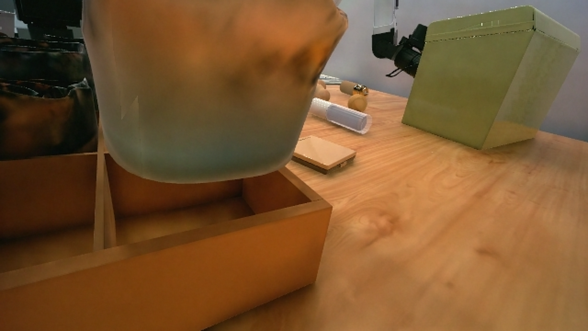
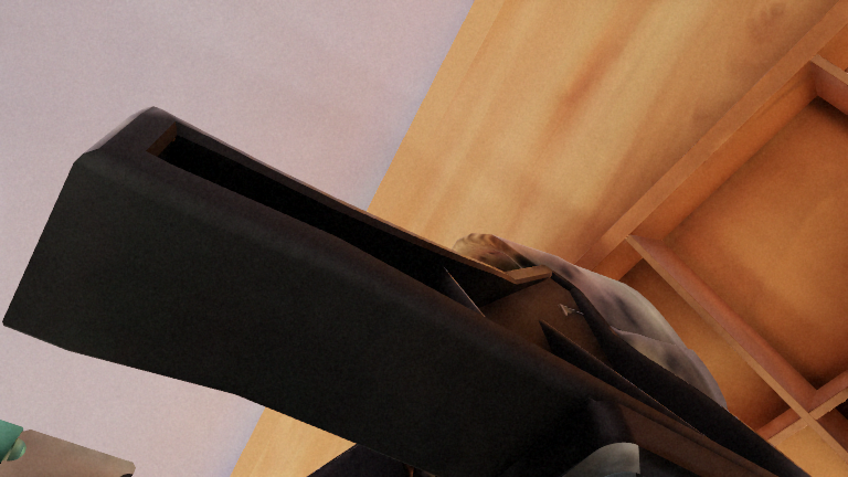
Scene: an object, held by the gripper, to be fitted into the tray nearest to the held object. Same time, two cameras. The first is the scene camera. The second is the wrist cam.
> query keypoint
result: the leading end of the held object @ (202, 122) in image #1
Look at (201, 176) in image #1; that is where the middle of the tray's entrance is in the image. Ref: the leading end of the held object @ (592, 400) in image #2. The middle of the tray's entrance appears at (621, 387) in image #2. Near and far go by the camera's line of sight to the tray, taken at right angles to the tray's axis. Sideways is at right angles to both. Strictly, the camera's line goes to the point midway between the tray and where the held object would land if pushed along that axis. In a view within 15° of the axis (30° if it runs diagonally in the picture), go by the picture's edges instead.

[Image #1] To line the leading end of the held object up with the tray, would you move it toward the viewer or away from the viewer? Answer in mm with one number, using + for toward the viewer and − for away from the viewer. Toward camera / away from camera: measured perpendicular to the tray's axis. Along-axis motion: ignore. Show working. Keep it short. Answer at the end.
Image #1: leading end at (202, 122), tray at (201, 176)
Image #2: leading end at (592, 400), tray at (621, 387)
Let g be the gap along the axis, d the offset away from image #1's camera, and s the offset to the right in image #1
s ≈ 0.4 mm
In image #1 it looks 24.7 mm out along the axis: 0.89 g + 0.46 d = 24.7
In image #2 it looks -0.2 mm across the axis (down is positive): 1.0 d - 0.05 s = -0.2
Solving: g = 27.8 mm, d = -0.2 mm
Answer: -0.2
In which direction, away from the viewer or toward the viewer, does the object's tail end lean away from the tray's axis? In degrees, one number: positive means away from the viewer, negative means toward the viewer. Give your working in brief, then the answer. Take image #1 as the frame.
If it were straight, the object would be seen about 73° from end-on
It's seen about 57° from end-on
Its tail end leans 73 - 57 = 16° toward the viewer, so its leading end points away from the viewer
Answer: -16
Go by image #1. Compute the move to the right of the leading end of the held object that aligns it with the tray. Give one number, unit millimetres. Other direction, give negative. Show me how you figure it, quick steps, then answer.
Leading end at (202, 122), tray at (201, 176)
Gap along the axis ≈ 28.0 mm
Pushed straight in, it lands at (202, 176)
Its miss has a component of 0.8 px to the right
Scale that way ≈ 2.1 px/mm
Offset = 0.8 / 2.1 = 0.4 mm
Answer: -0.4
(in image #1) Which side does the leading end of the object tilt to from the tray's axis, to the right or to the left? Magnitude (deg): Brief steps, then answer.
Leading end at (202, 122)
30 mm back along its center line: (208, 58)
If it were straight, that would be at (201, 52)
The difference has a component of 6.7 px to the right
At about 2.61 px/mm, that's 6.7 / 2.61 = 2.6 mm
Its tail end leans asin(2.6 / 30) = 5° that way, so its leading end points to the left
Answer: 5° left
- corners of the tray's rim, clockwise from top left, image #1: (103, 152), (245, 142), (313, 202), (102, 251)
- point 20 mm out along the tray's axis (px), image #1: (201, 138)
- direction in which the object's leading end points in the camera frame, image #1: [-0.29, 0.75, 0.60]
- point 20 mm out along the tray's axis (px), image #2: (602, 396)
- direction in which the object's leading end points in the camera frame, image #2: [0.75, 0.24, 0.61]
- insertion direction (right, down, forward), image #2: [0.62, 0.05, 0.78]
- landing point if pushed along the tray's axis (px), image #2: (620, 387)
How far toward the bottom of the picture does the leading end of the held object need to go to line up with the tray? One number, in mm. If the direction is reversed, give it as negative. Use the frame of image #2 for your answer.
0.2
